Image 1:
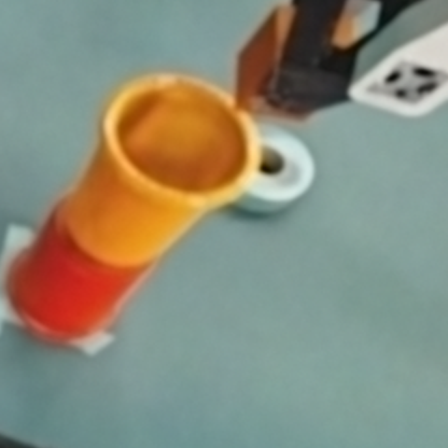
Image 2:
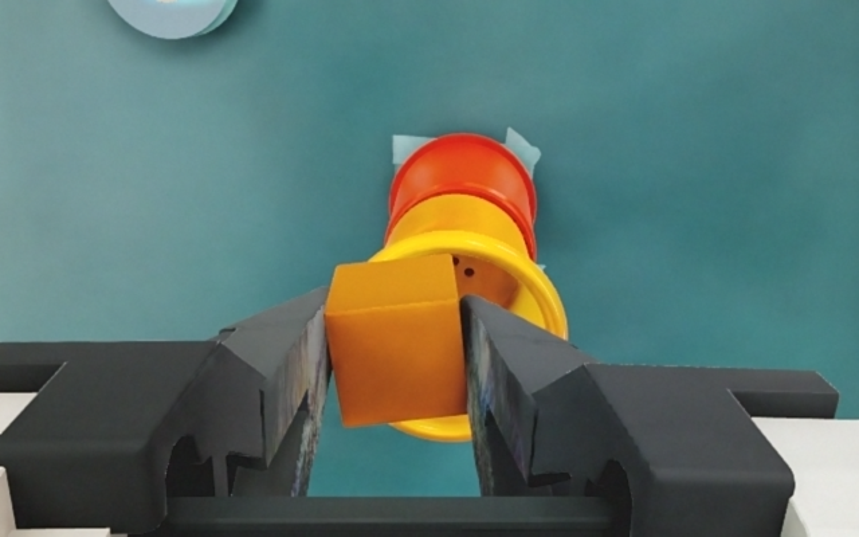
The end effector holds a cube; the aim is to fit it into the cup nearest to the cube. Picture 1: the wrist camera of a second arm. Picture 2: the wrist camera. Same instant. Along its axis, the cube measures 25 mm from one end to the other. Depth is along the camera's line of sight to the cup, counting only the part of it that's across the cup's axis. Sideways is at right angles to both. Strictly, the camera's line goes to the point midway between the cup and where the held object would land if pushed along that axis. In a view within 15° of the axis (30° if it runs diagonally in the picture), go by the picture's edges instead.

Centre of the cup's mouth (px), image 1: [180, 135]
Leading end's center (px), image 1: [269, 88]
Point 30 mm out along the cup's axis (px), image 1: [224, 78]
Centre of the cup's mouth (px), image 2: [450, 346]
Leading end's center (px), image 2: [400, 310]
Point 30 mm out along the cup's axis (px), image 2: [445, 410]
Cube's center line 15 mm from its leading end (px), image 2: [399, 342]
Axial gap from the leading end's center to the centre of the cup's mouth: 21 mm
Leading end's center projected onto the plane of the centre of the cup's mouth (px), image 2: [409, 274]
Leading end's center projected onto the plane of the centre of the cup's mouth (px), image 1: [235, 128]
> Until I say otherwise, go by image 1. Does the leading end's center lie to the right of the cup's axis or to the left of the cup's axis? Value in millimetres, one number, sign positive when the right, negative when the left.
14
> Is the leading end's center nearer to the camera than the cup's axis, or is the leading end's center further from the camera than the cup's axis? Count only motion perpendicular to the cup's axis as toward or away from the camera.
Further
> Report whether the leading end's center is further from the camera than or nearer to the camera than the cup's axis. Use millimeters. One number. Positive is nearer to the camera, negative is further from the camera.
-17
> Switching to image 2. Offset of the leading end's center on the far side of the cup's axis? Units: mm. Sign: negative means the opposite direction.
-18
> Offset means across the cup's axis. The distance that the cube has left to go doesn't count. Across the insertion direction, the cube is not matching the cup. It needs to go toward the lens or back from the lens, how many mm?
Back from the lens, 18 mm.
